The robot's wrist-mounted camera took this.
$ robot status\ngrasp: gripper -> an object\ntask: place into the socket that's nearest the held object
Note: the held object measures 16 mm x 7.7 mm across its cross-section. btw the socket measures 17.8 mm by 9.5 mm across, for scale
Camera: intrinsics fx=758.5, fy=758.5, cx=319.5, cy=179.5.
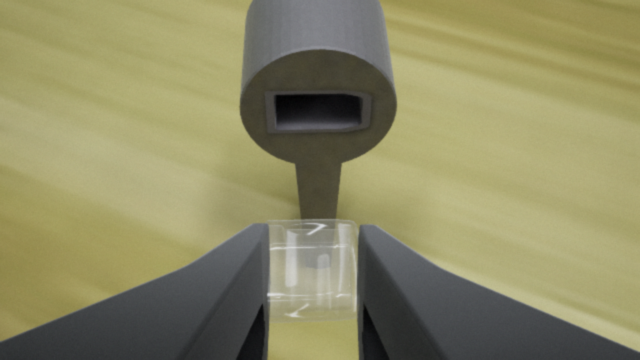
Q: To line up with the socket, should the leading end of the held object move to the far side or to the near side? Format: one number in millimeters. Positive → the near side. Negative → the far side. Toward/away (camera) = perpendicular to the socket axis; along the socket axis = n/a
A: -0.7
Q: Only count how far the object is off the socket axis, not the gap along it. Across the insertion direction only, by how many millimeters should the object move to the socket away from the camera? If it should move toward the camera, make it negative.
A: +0.7 mm
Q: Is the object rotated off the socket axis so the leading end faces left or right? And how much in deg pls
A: right, 1°
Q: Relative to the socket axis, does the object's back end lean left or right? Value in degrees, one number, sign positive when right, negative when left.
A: -1
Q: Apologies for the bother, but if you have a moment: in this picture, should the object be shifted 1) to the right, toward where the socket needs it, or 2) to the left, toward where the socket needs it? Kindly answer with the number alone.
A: 1
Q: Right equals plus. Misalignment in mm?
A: -1.9 mm
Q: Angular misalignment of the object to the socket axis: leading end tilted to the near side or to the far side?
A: near side
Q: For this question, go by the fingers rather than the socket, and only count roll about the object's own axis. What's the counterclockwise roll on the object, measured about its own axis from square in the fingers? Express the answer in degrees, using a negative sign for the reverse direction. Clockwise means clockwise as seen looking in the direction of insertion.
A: 2
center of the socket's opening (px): (318, 112)
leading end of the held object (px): (311, 228)
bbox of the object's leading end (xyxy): [266, 215, 356, 241]
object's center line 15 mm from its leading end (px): (312, 304)
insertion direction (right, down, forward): [-0.03, -0.73, 0.69]
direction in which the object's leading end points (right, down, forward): [-0.01, -0.79, 0.61]
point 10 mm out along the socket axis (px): (319, 146)
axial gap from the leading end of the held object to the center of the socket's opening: 31.2 mm
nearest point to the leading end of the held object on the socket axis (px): (323, 230)
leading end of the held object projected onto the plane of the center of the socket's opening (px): (308, 109)
